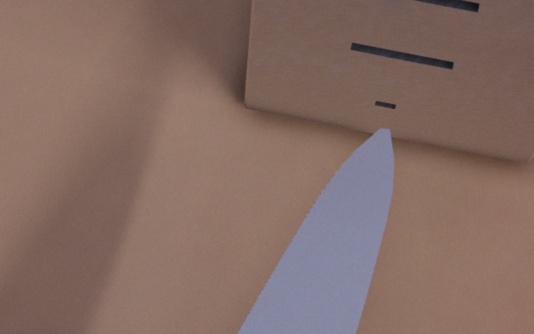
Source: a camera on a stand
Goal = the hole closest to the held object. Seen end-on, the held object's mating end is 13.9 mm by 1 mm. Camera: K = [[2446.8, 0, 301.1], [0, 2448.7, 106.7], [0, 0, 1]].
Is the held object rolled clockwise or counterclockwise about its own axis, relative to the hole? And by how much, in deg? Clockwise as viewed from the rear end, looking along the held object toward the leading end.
clockwise, 9°

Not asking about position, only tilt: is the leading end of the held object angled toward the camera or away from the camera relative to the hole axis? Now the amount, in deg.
away, 3°

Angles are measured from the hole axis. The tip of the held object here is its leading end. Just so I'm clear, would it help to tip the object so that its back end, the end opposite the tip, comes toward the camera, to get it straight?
No

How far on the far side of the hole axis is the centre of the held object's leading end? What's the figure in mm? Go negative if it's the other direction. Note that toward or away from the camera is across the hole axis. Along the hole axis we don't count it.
-10.0

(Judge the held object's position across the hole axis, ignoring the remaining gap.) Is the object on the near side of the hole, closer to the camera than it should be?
Yes

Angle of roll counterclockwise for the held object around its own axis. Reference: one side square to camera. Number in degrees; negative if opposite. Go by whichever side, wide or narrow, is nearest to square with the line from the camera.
-8

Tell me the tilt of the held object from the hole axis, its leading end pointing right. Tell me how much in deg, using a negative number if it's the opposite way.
12

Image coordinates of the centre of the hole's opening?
[402, 56]

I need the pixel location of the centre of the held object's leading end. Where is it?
[386, 128]

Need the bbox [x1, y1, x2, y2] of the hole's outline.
[350, 42, 455, 69]

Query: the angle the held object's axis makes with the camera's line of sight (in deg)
75°

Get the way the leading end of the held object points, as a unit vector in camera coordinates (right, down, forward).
[0.39, -0.89, 0.25]

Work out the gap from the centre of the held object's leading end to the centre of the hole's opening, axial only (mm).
15.6 mm

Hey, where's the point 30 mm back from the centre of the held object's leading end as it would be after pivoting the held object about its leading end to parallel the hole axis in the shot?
[354, 298]

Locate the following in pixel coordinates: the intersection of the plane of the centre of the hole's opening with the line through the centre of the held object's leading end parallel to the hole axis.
[402, 42]

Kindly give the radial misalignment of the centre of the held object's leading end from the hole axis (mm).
10.0 mm
